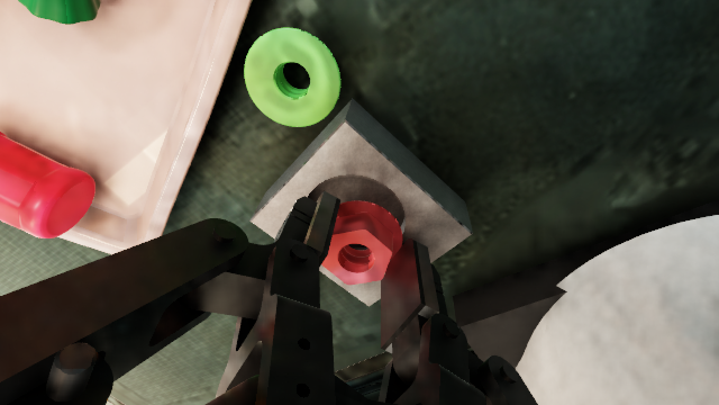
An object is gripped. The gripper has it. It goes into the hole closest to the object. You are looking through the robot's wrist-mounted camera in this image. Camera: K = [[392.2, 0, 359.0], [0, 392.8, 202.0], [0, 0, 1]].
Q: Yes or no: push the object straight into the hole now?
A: No. Shift the object 3.3 mm left and 6.7 mm toward the camera. Then slide it straight in.
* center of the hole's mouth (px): (353, 220)
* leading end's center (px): (359, 237)
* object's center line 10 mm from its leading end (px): (356, 253)
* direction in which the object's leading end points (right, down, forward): [0.09, -0.51, 0.86]
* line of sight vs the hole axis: 35°
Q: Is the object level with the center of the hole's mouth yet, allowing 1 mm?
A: yes
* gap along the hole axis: 1.0 mm
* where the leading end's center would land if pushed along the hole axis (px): (359, 235)
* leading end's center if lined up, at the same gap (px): (353, 221)
